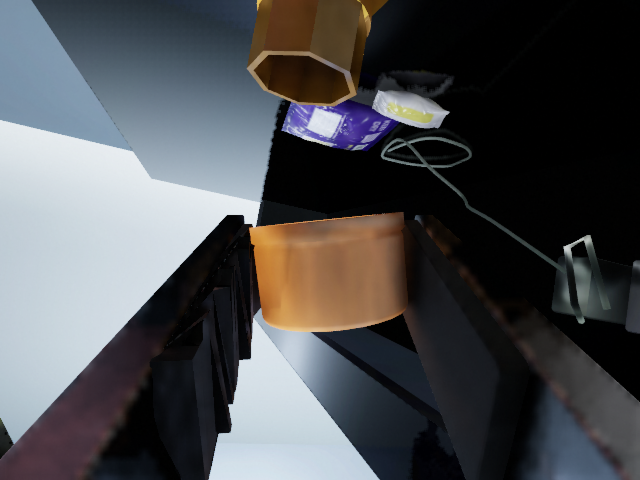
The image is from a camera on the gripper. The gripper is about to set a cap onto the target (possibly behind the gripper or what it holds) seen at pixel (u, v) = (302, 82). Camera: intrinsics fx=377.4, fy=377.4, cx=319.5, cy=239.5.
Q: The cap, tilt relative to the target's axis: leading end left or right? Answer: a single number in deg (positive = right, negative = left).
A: -16
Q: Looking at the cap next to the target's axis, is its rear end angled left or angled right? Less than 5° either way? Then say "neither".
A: Right
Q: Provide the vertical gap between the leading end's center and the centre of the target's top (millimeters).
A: 31.4
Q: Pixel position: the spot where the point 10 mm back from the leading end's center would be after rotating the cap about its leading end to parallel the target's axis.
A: [317, 268]
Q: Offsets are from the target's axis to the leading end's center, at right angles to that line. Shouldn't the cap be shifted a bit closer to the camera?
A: No
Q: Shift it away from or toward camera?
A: Away
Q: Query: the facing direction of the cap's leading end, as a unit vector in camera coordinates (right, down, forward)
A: [-0.10, -0.99, -0.06]
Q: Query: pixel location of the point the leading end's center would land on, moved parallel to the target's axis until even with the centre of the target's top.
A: [351, 72]
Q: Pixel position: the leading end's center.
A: [325, 219]
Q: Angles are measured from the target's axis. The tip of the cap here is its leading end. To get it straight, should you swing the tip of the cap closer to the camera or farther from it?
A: farther
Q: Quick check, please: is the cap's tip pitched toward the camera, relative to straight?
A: Yes
